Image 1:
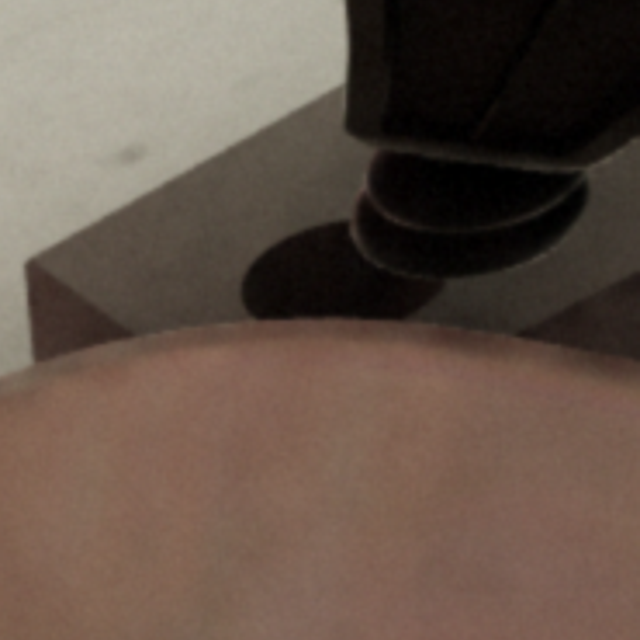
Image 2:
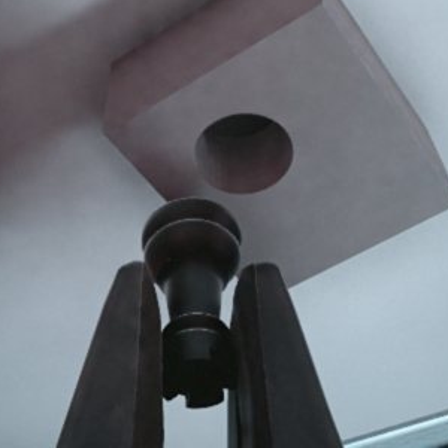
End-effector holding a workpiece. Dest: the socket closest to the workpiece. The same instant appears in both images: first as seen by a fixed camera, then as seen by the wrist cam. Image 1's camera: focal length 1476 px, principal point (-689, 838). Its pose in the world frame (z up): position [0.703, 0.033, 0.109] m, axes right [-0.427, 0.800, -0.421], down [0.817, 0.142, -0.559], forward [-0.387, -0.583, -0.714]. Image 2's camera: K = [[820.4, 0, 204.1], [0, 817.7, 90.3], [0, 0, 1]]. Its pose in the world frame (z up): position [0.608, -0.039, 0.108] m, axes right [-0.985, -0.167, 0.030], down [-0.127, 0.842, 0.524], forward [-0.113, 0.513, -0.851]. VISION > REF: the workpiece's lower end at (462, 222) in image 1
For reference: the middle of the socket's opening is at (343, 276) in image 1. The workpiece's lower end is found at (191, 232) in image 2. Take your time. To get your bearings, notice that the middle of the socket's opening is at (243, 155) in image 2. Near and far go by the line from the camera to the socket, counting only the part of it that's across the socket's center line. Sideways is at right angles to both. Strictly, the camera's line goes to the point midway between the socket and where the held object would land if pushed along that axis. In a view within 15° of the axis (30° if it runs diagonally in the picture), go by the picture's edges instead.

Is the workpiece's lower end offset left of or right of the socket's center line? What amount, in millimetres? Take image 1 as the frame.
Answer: right, 6.7 mm
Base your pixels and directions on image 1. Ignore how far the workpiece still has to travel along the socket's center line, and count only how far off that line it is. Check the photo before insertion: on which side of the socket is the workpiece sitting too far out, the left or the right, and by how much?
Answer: The right, 6.7 mm
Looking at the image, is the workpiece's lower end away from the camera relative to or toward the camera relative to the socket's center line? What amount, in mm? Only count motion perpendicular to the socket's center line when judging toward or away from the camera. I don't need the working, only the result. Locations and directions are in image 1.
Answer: toward, 6.4 mm
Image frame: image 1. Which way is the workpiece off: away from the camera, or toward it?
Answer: toward
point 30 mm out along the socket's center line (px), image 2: (263, 327)
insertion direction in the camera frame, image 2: [-0.03, -0.52, 0.85]
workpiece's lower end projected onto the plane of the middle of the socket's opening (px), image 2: (190, 190)
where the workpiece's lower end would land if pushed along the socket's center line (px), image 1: (446, 324)
